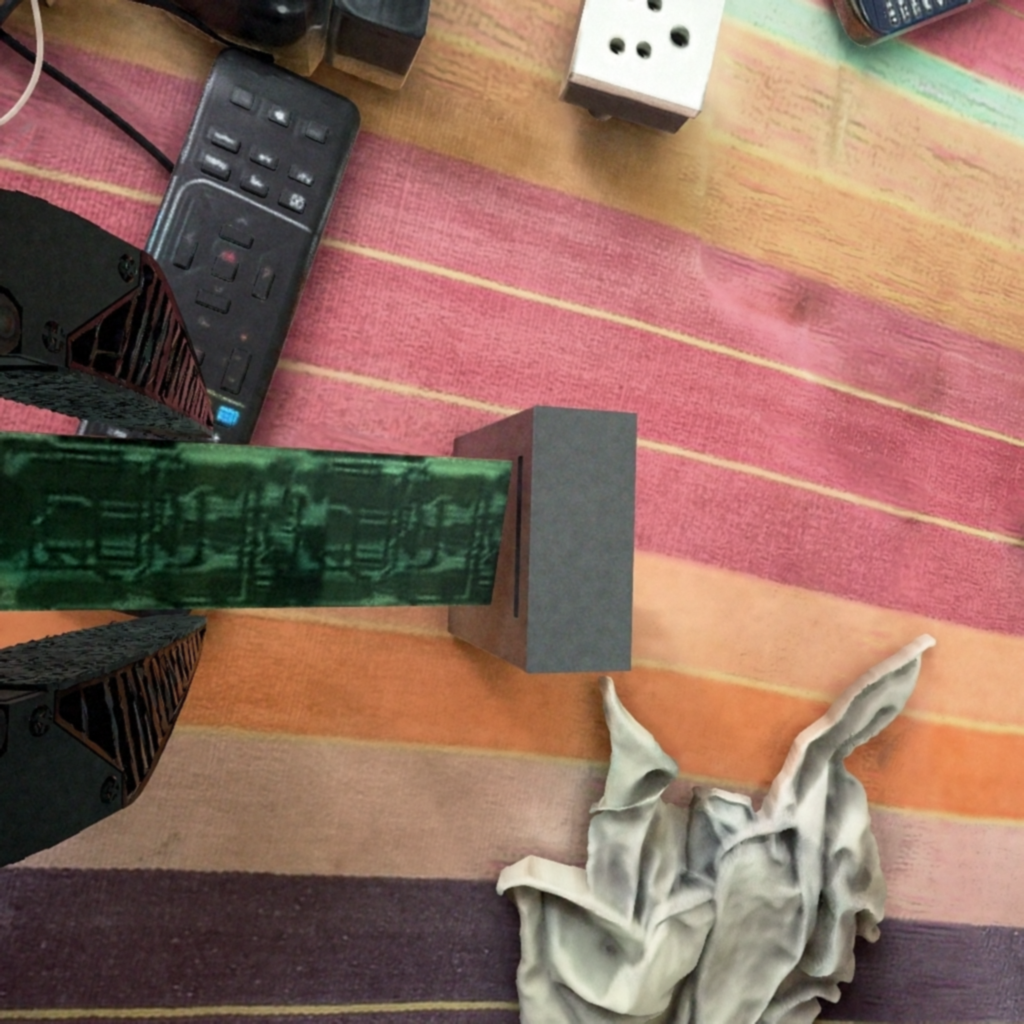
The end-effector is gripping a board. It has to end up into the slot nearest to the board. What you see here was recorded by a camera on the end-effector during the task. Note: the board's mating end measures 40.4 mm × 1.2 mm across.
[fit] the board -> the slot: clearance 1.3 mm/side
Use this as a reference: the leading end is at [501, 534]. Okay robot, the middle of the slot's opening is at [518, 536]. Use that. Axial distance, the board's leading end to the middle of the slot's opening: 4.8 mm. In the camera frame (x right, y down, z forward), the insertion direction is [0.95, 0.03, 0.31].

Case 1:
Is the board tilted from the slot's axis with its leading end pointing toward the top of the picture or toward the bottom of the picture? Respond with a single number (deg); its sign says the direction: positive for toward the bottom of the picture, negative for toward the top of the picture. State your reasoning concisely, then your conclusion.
Leading end at [501, 534]
50 mm back along its center line: [309, 530]
If it were straight, that would be at [307, 529]
The difference has a component of 1.3 px toward the bottom of the picture
At about 4.1 px/mm, that's 1.3 / 4.1 = 0.3 mm
Its back end leans asin(0.3 / 50) = 0° that way
So: 0
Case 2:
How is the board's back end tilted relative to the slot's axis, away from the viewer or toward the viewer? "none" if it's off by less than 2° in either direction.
toward
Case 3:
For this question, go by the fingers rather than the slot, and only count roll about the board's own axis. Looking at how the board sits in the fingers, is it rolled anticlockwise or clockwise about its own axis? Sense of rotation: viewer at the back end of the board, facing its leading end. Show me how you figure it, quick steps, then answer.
Across its leading end, its midline runs from [490, 604] to [512, 460]
Square in the fingers, that would run from [499, 610] to [503, 458]
So it's rolled about 18° clockwise
So: clockwise
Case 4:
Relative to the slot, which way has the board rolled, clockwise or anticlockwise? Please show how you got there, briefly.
Across its leading end, its midline runs from [490, 604] to [512, 460]
Matched to the slot, that would run from [499, 610] to [502, 458]
So it's rolled about 19° clockwise
So: clockwise
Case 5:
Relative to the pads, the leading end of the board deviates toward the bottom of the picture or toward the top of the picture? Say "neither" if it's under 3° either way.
neither
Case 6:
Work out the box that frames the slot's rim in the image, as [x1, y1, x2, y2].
[513, 455, 522, 618]
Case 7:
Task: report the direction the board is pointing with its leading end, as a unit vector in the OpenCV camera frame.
[0.92, 0.03, 0.38]
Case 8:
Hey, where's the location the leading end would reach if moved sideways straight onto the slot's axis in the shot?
[501, 536]
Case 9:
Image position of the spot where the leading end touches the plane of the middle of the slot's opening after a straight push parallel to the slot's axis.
[518, 534]
